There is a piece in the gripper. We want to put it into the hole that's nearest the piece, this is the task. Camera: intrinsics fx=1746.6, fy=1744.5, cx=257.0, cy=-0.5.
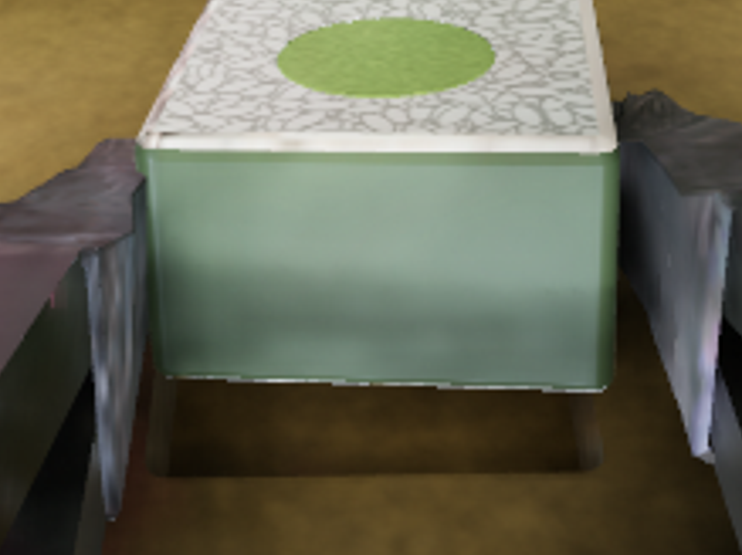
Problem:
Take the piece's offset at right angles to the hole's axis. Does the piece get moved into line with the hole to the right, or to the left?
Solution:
left
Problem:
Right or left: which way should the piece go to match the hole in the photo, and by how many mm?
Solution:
Left, 2 mm
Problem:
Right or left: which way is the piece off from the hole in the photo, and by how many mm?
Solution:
Right, 2 mm
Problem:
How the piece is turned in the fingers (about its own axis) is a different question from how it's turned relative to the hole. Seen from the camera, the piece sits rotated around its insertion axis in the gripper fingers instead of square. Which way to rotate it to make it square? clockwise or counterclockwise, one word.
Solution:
counterclockwise
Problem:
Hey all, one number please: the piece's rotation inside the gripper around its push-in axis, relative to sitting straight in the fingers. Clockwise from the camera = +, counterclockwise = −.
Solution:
6.7°
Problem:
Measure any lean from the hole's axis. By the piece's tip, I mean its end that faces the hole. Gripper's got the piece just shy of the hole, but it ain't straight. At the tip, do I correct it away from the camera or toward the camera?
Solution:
Away
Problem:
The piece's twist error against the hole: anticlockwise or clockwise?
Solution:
The twist error is clockwise.
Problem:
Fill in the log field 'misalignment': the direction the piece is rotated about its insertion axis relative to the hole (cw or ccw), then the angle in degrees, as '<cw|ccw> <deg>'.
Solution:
cw 5.2
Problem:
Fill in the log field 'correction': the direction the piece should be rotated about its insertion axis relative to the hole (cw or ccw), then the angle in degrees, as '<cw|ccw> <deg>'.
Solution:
ccw 5.2
